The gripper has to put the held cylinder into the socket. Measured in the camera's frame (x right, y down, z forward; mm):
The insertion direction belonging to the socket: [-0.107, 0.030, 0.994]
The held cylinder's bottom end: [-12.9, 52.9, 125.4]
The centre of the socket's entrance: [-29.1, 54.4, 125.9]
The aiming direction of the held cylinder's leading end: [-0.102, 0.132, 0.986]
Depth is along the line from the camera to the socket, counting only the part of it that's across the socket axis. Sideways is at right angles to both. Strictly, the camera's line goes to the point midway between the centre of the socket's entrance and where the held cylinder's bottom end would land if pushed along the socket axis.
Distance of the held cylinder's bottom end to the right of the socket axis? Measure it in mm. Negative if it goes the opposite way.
15.6

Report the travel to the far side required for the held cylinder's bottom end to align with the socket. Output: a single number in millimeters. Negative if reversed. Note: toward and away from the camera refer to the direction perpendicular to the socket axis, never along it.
3.8

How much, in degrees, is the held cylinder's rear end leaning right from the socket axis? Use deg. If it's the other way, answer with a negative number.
-1

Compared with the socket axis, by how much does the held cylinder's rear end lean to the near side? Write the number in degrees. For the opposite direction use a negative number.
6
